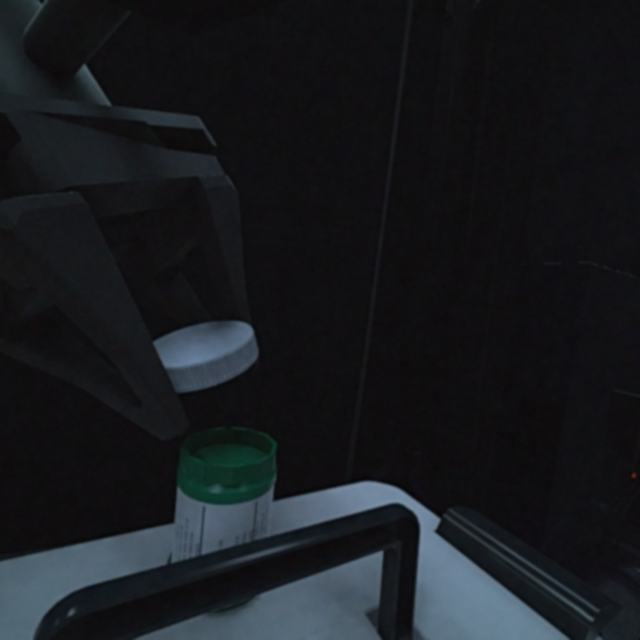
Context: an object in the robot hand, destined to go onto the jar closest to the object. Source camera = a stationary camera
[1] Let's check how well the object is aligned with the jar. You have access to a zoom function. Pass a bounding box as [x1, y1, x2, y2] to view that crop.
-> [60, 230, 370, 540]
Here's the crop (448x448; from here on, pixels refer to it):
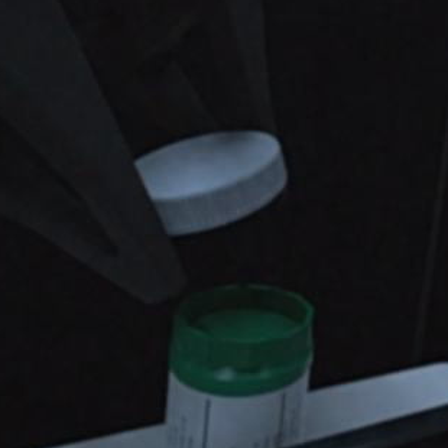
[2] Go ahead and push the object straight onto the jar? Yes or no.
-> No. Swing the object's tail end 17° right and 13° to the far side, pivoting on its leading end. Shift the object 0.0122 m right and 0.0050 m to the near side. Then guide it straight on.
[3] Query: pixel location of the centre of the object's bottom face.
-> (208, 191)
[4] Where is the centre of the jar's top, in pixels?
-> (246, 310)
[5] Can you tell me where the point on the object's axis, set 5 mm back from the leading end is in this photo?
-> (203, 174)
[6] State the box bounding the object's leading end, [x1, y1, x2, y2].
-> [124, 159, 286, 234]
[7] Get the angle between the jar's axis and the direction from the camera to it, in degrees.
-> 66°
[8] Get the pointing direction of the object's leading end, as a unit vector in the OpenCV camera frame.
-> [0.13, 0.93, 0.34]
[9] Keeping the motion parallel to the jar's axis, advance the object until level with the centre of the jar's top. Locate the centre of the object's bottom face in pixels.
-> (199, 302)
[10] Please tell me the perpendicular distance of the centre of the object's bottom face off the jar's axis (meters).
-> 0.0132 m
